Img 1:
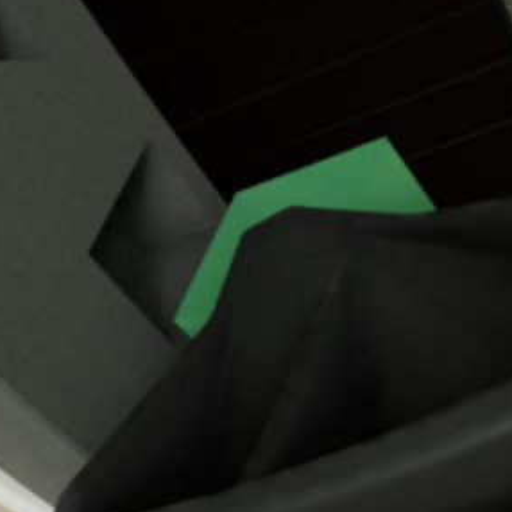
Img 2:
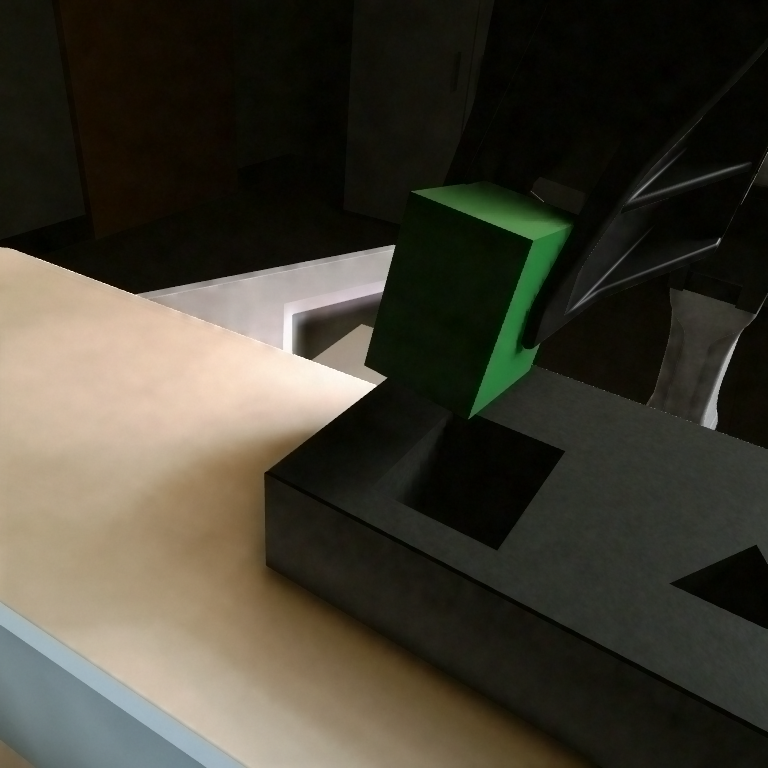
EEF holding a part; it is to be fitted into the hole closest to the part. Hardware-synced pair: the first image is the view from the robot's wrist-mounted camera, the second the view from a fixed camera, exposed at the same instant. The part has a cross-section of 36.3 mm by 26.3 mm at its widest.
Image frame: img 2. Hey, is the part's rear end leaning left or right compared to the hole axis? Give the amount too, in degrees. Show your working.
Leading end at [451, 368]
30 mm back along its center line: [492, 246]
If it were straight, that would be at [471, 246]
The difference has a component of 20.7 px right
At about 4.77 px/mm, that's 20.7 / 4.77 = 4.3 mm
Its rear end leans asin(4.3 / 30) = 8° that way, so its leading end points left
Answer: Right, 8°

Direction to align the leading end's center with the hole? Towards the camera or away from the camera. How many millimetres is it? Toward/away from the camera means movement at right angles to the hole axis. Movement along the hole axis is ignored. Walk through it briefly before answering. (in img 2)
Img 2: leading end at [451, 368], hole at [473, 468]
Img 1: leading end at [245, 292], hole at [160, 237]
Let g be the gap along the axis, d the offset away from img 2's camera, and s the offset to the right in img 2
s ≈ -8.9 mm
In img 2 it looks 21.8 mm out along the axis: 0.78 g + 0.62 d + 0.02 s = 21.8
In img 1 it looks 13.3 mm out along the axis: 0.81 g - 0.34 d - 0.48 s = 13.3
Solving: g = 17.0 mm, d = 14.0 mm
Answer: Towards, 14.0 mm

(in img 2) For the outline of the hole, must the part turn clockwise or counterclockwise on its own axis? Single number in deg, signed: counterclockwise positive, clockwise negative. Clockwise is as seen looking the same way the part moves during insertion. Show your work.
Across its leading end, its midline runs from [405, 344] to [501, 393]
Matched to the hole, that would run from [404, 344] to [501, 392]
So it's rolled about 1° clockwise
Answer: +1

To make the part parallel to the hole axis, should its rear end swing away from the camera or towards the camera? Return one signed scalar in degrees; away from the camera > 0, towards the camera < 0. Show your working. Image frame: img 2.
If it were straight, the part would be seen about 60° from end-on
It's seen about 65° from end-on
Its rear end leans 65 - 60 = 5° away from the camera, so its leading end points towards the camera
Answer: -5

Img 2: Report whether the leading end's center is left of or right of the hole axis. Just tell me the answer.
Left

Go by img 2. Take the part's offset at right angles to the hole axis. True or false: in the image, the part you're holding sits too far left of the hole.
True

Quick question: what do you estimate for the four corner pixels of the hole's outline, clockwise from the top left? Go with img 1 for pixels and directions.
[150, 136], [217, 225], [174, 347], [87, 253]

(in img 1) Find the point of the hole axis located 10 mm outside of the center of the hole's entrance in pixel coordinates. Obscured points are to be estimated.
[196, 226]

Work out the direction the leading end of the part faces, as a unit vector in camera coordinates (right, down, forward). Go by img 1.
[-0.78, 0.36, 0.52]

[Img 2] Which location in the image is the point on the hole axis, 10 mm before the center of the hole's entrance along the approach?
[480, 433]

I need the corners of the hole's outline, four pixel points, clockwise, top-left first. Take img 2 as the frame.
[370, 487], [455, 406], [565, 451], [497, 550]

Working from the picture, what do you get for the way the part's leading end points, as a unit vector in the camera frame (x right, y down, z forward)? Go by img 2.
[-0.24, 0.85, 0.47]

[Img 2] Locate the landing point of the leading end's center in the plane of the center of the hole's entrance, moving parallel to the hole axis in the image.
[442, 426]

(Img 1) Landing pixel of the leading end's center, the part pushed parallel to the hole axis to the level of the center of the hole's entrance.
[182, 308]

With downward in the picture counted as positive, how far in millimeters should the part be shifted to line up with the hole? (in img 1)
-16.6 mm
